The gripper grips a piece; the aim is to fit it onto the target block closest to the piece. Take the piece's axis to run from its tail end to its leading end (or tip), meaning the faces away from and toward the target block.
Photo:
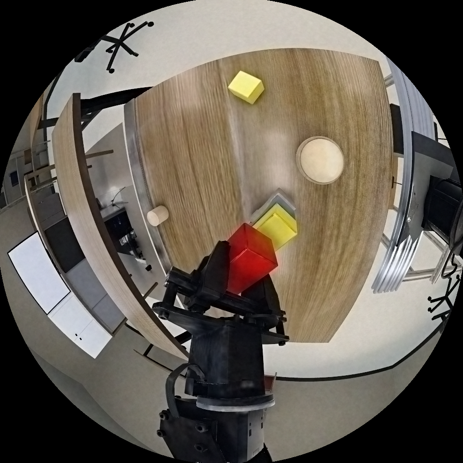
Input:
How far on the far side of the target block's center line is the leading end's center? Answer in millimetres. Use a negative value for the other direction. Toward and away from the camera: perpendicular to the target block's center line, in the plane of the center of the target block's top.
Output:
+10.1

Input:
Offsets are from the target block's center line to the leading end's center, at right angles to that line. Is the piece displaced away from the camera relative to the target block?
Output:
Yes

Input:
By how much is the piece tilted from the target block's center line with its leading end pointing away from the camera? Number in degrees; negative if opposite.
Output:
-4.2

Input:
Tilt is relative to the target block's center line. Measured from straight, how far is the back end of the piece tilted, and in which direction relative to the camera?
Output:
4.2°, away from the camera

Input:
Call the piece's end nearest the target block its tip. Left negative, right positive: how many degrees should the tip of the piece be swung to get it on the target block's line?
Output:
17.4°

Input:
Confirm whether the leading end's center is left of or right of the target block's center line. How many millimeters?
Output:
20.7 mm left

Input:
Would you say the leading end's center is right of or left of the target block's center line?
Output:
left

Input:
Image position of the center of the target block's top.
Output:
(263, 243)

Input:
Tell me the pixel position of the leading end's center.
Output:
(236, 252)

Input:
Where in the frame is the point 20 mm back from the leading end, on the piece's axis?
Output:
(236, 269)

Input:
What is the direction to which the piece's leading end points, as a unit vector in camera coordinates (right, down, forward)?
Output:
[0.02, -0.59, 0.81]

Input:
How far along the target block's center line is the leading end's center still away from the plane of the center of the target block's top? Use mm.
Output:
14.3 mm

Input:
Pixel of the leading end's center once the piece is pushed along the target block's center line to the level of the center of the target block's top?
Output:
(240, 244)

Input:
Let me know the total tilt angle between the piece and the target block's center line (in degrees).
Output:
17.8
